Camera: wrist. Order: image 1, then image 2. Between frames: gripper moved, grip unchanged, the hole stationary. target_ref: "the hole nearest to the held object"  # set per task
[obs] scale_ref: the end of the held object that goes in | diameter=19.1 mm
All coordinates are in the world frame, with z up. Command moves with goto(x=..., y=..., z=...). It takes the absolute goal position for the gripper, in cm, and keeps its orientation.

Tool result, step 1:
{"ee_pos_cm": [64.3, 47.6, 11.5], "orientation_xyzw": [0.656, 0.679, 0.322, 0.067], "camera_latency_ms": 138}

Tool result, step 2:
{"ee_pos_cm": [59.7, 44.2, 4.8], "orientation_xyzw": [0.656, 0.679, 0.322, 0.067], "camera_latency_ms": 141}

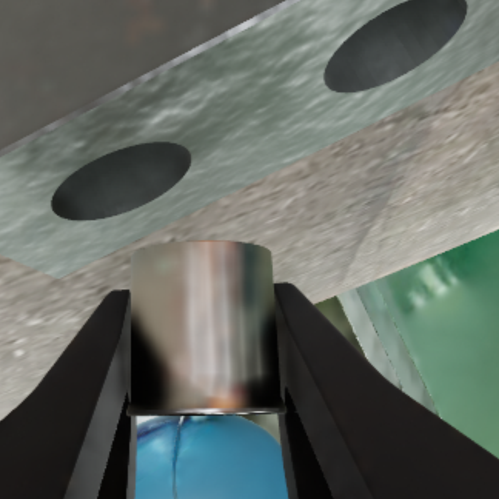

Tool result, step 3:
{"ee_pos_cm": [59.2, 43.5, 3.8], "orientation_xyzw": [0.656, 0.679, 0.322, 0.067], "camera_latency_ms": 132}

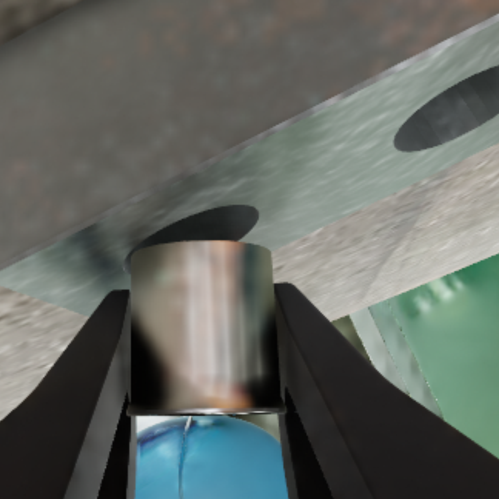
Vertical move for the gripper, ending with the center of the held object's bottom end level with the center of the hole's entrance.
goto(x=59.2, y=43.5, z=3.4)
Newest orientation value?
[0.656, 0.679, 0.322, 0.067]
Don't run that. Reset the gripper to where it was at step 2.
goto(x=59.7, y=44.2, z=4.8)
